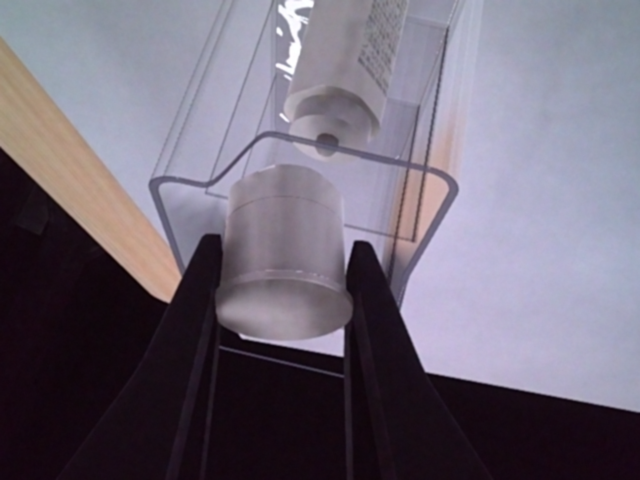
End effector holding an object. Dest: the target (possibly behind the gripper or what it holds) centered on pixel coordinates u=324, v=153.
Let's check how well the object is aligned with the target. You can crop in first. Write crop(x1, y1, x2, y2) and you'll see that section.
crop(130, 10, 490, 370)
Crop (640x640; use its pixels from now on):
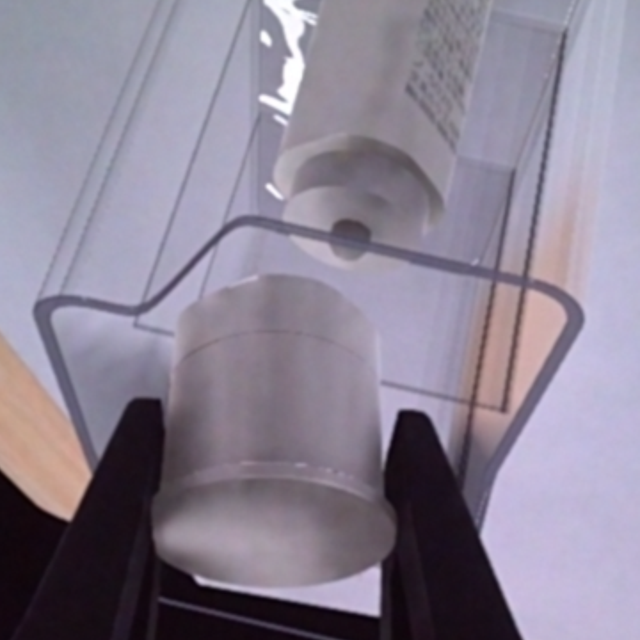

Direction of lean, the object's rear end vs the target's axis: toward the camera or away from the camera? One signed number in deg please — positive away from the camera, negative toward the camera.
-9

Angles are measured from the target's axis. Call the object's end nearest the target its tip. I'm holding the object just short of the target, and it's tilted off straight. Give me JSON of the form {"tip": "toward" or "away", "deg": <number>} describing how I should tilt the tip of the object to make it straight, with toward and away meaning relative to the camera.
{"tip": "toward", "deg": 9}

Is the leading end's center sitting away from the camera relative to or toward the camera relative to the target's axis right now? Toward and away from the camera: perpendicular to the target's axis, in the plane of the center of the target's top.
Toward

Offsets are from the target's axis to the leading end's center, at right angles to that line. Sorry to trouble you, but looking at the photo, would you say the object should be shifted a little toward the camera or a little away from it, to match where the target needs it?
away

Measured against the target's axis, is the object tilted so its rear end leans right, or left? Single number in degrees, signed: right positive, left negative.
11

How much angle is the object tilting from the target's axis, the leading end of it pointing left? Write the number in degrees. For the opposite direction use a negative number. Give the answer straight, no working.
11

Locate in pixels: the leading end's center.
(277, 339)

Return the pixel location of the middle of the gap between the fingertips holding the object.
(278, 427)

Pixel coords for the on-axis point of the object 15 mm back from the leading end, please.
(274, 447)

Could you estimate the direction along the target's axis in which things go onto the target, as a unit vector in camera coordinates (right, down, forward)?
[0.22, -0.88, 0.42]

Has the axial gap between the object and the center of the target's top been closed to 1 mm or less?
No

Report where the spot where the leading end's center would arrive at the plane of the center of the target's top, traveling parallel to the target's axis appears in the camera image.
(313, 210)

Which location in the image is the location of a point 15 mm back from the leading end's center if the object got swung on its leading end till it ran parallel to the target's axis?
(245, 452)
